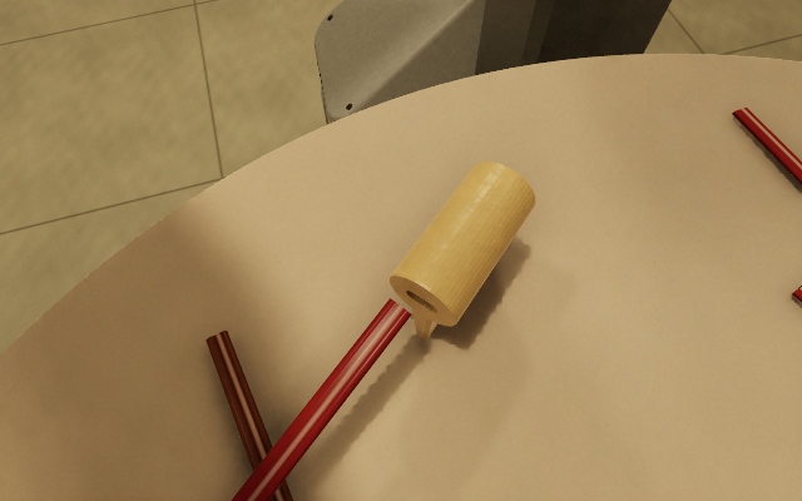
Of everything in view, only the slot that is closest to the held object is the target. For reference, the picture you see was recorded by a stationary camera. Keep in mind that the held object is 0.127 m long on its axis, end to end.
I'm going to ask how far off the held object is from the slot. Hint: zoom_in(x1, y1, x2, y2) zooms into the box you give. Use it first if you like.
zoom_in(290, 200, 500, 410)
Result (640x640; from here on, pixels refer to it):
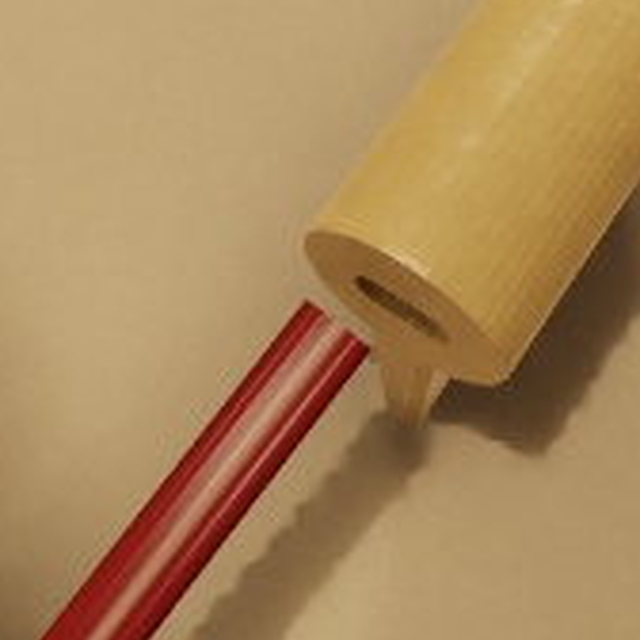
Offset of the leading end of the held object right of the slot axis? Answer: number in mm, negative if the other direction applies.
-3.1
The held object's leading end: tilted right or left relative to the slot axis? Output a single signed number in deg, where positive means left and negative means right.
-2
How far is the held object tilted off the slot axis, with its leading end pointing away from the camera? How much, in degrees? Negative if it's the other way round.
-10
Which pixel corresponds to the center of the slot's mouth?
(402, 309)
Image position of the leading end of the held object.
(338, 324)
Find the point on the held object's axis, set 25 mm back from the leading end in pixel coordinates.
(116, 612)
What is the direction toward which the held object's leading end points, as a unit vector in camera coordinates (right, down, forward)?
[0.61, -0.77, 0.18]
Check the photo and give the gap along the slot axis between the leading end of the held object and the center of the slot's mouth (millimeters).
4.3 mm
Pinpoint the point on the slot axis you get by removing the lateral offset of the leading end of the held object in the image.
(369, 356)
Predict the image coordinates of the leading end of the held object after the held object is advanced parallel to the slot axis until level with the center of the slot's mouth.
(372, 277)
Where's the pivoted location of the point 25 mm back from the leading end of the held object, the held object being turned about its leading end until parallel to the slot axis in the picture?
(122, 622)
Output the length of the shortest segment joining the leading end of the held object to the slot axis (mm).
3.8 mm
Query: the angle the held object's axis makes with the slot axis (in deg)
10°
